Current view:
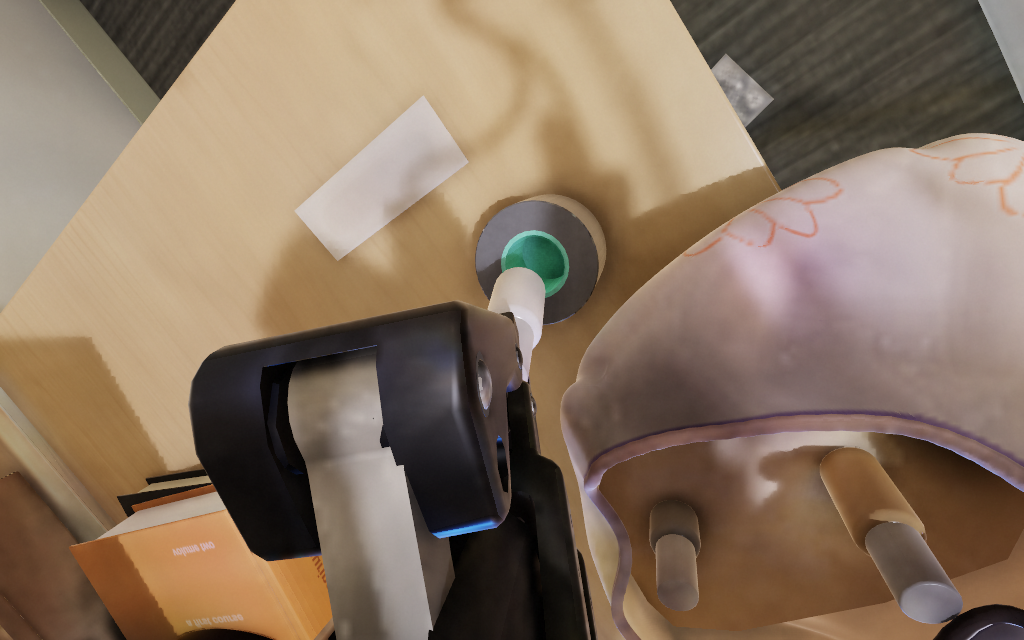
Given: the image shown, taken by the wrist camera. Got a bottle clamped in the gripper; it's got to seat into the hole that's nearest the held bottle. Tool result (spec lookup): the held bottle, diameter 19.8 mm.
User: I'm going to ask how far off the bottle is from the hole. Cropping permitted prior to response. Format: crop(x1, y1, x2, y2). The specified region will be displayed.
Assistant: crop(440, 210, 590, 360)
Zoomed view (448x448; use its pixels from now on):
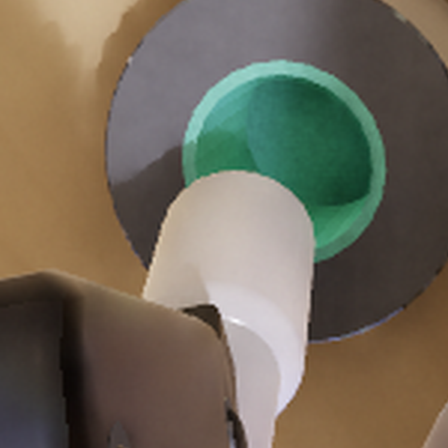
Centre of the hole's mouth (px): (282, 166)
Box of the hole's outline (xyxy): [194, 74, 372, 254]
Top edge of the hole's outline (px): (283, 74)
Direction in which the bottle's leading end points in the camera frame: [0.10, -0.51, 0.85]
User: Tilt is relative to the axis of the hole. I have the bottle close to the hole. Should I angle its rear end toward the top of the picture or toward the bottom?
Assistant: Top
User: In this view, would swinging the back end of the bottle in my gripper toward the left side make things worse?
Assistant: No
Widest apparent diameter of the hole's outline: 183 px
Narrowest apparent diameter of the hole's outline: 174 px
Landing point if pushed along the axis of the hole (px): (275, 201)
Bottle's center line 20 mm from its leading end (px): (224, 313)
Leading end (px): (239, 236)
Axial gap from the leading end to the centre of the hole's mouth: 20.2 mm
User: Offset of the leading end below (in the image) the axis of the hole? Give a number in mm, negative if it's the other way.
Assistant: 5.2
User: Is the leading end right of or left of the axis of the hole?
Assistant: Left
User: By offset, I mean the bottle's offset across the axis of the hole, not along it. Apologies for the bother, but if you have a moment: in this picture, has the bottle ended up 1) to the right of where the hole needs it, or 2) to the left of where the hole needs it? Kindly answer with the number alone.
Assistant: 2
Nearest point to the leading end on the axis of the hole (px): (246, 198)
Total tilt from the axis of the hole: 16°
